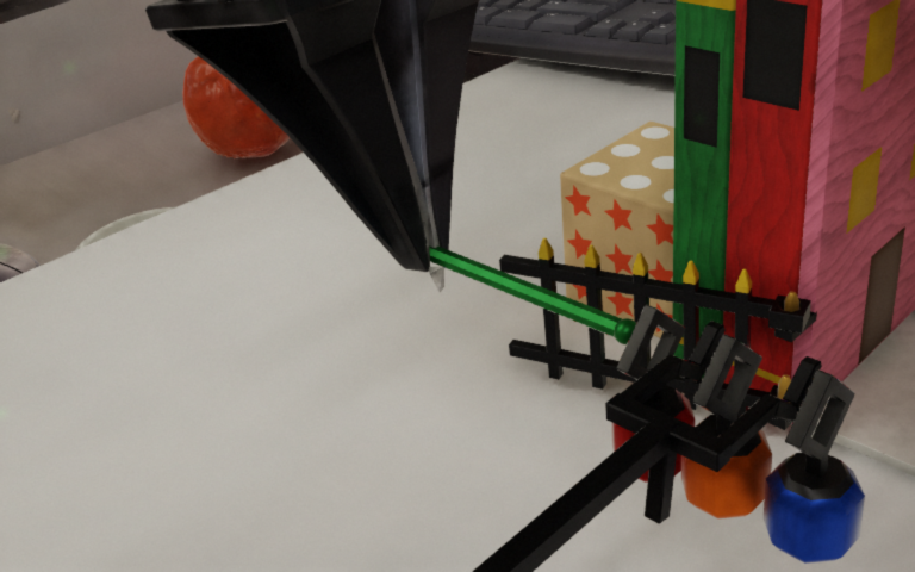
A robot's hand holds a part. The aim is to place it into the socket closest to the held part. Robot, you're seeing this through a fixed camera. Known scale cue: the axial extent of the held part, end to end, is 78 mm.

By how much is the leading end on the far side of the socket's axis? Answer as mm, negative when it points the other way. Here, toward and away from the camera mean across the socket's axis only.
3.8
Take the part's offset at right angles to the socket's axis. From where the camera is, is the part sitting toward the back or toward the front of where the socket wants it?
back
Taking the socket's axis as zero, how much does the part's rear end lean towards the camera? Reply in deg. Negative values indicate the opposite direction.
0
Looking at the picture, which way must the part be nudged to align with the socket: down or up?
Down
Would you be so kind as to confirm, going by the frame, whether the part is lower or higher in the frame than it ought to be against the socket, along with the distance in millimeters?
Higher, 1.1 mm
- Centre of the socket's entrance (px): (721, 376)
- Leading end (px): (637, 336)
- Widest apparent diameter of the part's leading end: 24 px
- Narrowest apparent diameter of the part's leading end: 12 px
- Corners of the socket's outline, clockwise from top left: (722, 350), (739, 360), (720, 402), (702, 392)
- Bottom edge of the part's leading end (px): (632, 347)
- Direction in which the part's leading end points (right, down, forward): [0.70, 0.30, -0.65]
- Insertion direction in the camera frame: [0.71, 0.30, -0.64]
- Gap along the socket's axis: 21.9 mm
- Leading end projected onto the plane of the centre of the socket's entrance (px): (732, 374)
